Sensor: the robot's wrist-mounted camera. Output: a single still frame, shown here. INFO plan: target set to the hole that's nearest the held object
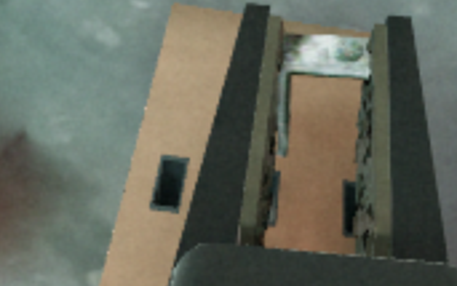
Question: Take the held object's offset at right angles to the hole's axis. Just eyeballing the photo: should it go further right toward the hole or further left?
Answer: It should go further left.
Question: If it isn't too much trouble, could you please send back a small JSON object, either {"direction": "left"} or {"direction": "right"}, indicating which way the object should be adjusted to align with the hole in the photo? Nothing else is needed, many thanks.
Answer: {"direction": "left"}
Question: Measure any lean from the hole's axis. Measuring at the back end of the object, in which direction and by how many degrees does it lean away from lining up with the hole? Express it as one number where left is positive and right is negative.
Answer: +7°
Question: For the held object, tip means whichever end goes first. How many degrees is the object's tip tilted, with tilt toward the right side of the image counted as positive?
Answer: 7°
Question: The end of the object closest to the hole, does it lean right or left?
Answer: It leans right.
